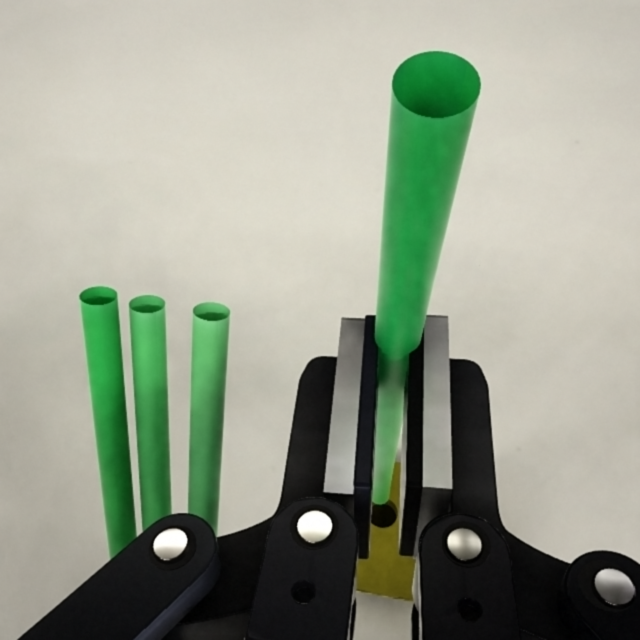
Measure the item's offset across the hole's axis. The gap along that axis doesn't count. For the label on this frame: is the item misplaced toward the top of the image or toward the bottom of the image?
Top
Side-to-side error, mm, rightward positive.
-1 mm
